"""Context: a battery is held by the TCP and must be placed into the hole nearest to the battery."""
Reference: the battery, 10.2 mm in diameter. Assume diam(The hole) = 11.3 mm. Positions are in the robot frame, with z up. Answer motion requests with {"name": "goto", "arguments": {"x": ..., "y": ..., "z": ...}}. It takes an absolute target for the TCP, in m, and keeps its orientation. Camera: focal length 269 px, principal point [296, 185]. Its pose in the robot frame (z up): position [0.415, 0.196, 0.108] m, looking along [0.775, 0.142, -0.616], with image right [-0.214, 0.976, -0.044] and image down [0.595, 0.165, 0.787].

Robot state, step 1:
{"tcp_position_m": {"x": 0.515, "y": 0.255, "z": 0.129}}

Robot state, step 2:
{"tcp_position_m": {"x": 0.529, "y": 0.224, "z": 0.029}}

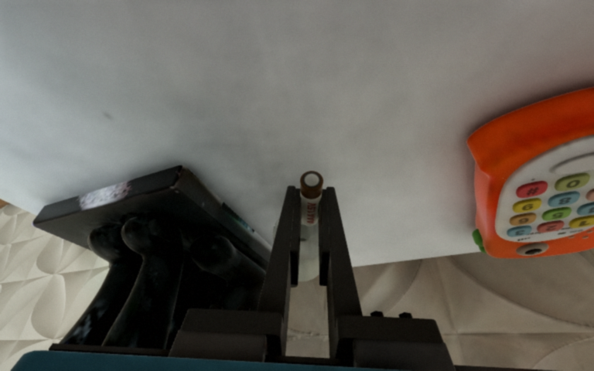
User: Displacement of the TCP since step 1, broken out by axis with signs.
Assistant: {"x": 0.014, "y": -0.031, "z": -0.100}
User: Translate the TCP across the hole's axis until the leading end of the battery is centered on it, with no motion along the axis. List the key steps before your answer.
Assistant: Now at {"x": 0.529, "y": 0.224, "z": 0.029}
Move by {"x": 0.001, "y": -0.004, "z": 0.004}
x: 0.529 + 0.001 = 0.530
y: 0.224 - 0.004 = 0.220
z: 0.029 + 0.004 = 0.033
So: {"name": "goto", "arguments": {"x": 0.530, "y": 0.220, "z": 0.033}}
